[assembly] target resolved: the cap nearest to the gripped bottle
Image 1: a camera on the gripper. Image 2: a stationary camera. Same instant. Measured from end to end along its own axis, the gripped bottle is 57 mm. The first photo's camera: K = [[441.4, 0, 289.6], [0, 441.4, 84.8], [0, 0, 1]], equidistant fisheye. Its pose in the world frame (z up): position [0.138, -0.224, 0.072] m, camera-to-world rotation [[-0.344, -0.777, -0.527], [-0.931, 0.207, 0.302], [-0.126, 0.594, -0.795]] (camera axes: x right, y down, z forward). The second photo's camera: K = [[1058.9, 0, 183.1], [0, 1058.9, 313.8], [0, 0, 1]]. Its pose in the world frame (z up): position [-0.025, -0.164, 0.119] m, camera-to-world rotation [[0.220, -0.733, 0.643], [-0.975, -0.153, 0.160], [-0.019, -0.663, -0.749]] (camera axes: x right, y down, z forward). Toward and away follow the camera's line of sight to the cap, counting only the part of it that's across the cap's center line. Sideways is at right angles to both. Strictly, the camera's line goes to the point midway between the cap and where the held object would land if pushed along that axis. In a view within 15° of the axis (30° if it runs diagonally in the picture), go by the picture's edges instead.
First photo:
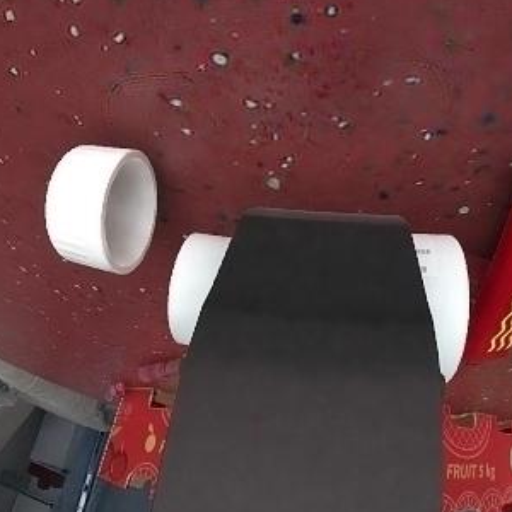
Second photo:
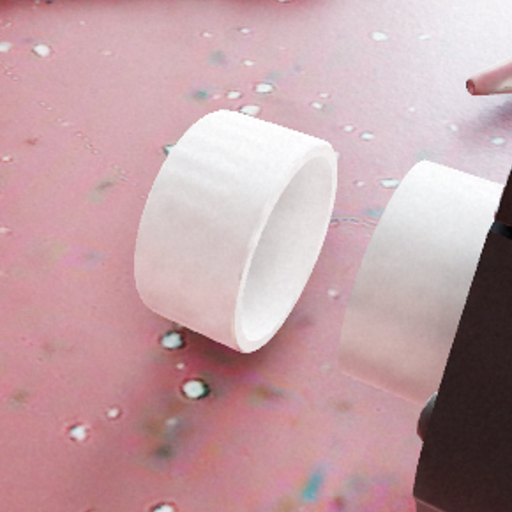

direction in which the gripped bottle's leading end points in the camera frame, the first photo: [-0.99, -0.05, 0.14]
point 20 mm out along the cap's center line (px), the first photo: (211, 224)
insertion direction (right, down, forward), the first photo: [-0.99, -0.05, 0.12]
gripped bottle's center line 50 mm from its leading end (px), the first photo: (416, 309)
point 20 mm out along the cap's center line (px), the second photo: (428, 305)
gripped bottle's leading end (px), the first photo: (190, 288)
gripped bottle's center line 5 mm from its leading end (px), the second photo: (427, 284)
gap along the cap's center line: 16.5 mm
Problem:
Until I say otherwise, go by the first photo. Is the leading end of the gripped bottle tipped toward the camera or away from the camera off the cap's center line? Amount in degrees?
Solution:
away, 1°
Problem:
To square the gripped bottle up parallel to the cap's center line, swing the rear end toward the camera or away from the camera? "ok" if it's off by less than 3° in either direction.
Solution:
ok
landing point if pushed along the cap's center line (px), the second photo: (260, 220)
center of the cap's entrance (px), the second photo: (288, 249)
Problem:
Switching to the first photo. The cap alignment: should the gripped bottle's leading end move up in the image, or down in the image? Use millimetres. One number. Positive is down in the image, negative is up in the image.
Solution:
-15.4
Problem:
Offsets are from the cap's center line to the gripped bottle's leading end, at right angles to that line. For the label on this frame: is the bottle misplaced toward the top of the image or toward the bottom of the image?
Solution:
Bottom
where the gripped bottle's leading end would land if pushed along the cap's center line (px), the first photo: (125, 275)
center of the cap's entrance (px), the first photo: (132, 212)
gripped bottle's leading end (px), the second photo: (386, 269)
